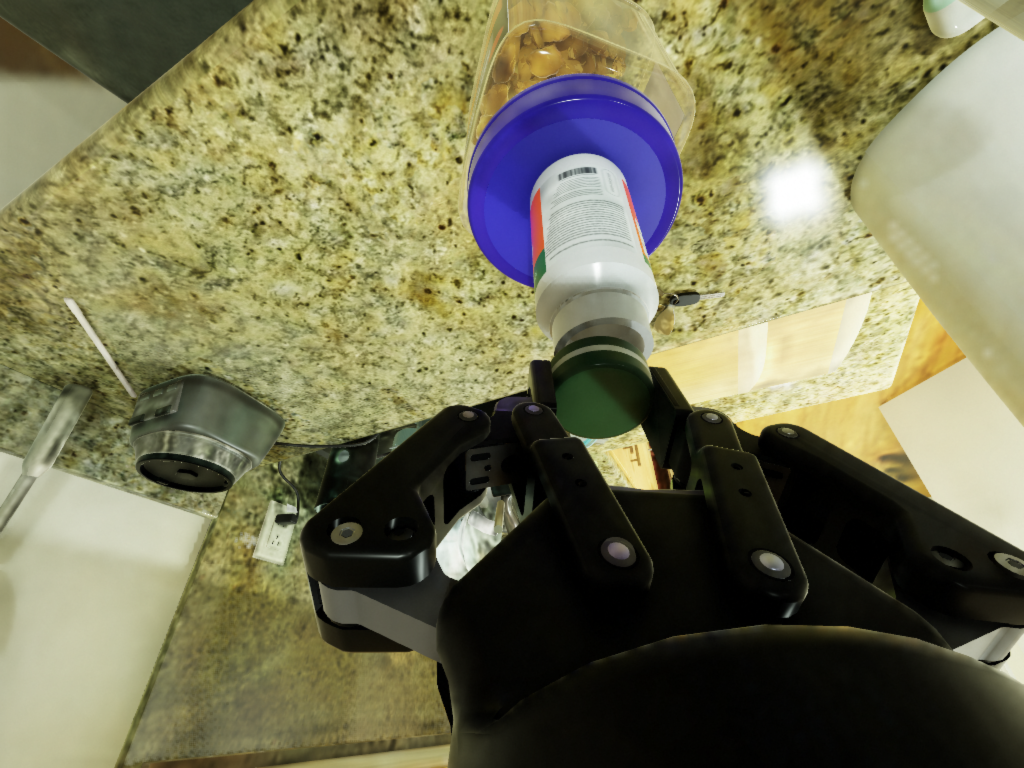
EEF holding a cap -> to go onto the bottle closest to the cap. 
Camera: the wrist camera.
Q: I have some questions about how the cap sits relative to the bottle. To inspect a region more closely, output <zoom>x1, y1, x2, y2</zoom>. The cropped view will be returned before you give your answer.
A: <zoom>490, 260, 690, 460</zoom>
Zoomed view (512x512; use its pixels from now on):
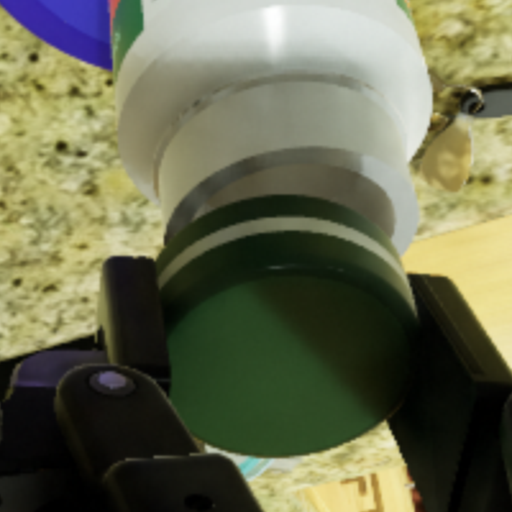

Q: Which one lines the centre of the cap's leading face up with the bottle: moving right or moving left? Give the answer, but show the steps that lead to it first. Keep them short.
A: Leading end at (272, 300), bottle at (289, 235)
Gap along the axis ≈ 9.3 mm
Pushed straight on, it lands at (265, 251)
Its miss has a component of 26.5 px left
Scale that way ≈ 6.74 px/mm
Offset = 26.5 / 6.74 = 3.9 mm
Final answer: Right

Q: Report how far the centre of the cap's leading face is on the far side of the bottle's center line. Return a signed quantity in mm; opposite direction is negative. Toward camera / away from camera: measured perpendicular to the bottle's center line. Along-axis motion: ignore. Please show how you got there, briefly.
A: Leading end at (272, 300), bottle at (289, 235)
Gap along the axis ≈ 9.3 mm
Pushed straight on, it lands at (265, 251)
Its miss has a component of 12.0 px to the far side
Scale that way ≈ 4.14 px/mm
Offset = 12.0 / 4.14 = 2.9 mm
Final answer: 2.9

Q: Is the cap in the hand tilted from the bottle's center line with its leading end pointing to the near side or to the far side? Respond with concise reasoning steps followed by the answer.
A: Leading end at (272, 300)
10 mm back along its center line: (279, 346)
If it were straight, that would be at (281, 356)
The difference has a component of 8.8 px to the near side
At about 3.89 px/mm, that's 8.8 / 3.89 = 2.3 mm
Its rear end leans asin(2.3 / 10) = 13° that way, so its leading end points to the far side
Final answer: Far side
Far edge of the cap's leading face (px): (287, 390)
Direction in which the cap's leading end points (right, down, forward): [0.05, -0.66, 0.75]
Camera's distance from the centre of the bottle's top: 17.5 cm
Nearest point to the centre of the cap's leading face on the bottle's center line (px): (297, 284)
